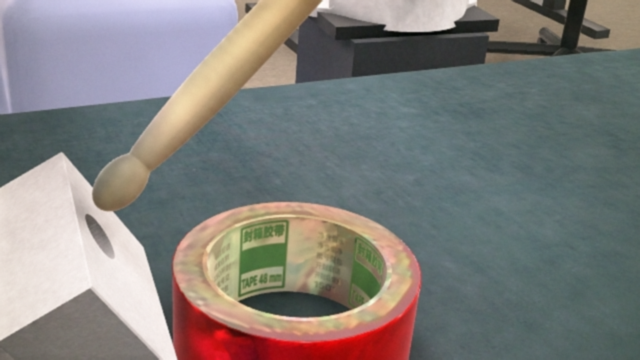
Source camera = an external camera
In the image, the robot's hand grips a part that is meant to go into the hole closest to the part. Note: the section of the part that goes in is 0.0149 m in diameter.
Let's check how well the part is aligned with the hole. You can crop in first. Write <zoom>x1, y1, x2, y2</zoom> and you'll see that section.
<zoom>0, 60, 280, 340</zoom>
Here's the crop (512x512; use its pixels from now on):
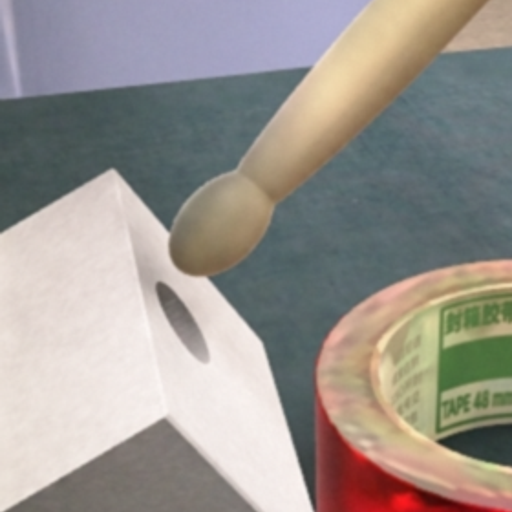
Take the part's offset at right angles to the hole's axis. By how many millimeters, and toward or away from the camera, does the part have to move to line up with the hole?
4.5 mm away from the camera.
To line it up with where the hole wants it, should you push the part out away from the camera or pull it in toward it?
Push out
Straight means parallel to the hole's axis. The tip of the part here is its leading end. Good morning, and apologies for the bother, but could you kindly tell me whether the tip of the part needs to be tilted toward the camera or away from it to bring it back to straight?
Away
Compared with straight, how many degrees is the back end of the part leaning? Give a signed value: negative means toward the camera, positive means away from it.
+10.3°
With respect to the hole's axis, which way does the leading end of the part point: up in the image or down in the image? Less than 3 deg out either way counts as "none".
down
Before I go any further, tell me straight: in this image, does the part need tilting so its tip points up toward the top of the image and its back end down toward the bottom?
Yes
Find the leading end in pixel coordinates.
(178, 269)
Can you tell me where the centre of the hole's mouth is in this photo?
(183, 322)
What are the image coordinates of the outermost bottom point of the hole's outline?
(208, 363)
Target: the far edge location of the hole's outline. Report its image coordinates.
(192, 316)
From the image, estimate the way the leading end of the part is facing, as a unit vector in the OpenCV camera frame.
[-0.66, 0.74, -0.16]
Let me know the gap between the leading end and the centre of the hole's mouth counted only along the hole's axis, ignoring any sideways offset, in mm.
5.4 mm
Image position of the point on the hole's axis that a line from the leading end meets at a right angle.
(208, 308)
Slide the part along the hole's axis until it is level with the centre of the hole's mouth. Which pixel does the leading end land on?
(152, 284)
